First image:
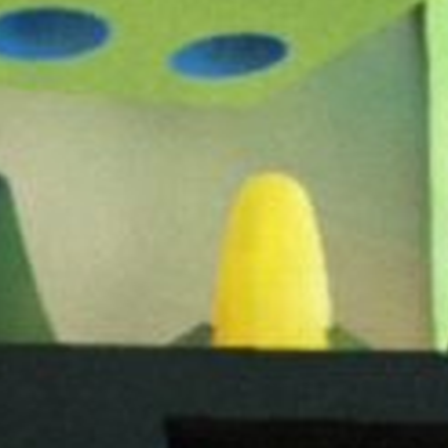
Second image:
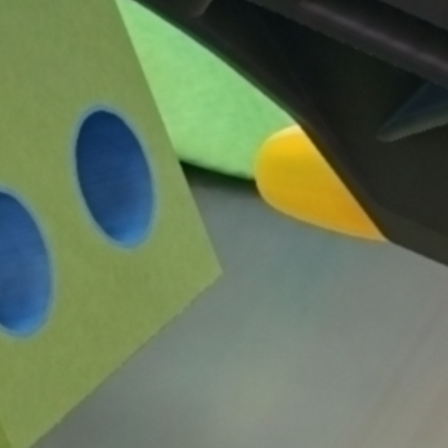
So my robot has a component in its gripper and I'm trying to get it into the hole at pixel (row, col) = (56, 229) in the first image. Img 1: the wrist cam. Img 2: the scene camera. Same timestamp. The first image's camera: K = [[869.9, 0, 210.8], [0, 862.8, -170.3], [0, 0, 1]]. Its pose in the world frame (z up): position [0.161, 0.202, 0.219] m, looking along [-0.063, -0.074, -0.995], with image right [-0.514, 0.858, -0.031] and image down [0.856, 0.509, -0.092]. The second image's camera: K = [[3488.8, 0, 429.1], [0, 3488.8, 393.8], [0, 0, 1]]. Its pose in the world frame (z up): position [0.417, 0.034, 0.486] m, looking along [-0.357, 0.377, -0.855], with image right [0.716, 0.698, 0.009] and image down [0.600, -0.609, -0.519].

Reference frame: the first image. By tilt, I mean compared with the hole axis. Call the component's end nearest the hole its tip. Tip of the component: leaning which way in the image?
Right

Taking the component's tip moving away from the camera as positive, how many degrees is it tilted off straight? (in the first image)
-14°

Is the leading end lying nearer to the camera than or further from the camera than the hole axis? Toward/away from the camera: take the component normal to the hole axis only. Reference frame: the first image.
Further

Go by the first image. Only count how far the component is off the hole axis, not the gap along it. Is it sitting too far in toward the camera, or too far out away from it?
Too far out away from it

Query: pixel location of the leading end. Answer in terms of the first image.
[272, 173]

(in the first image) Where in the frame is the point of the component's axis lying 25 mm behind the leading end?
[270, 340]

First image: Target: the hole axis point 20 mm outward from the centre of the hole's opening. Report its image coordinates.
[244, 177]

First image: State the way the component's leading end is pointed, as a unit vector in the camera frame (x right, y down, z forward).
[0.04, -0.93, 0.36]

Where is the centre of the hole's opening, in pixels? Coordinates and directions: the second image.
[114, 176]

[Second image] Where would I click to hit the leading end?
[259, 168]

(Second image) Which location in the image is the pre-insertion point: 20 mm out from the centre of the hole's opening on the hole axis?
[230, 146]

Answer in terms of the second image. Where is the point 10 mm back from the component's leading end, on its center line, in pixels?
[322, 172]

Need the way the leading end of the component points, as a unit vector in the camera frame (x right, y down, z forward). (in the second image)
[-0.93, -0.08, 0.35]

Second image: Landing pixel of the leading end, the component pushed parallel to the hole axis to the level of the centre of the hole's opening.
[161, 193]

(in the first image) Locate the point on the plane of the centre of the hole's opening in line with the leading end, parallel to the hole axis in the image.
[258, 75]
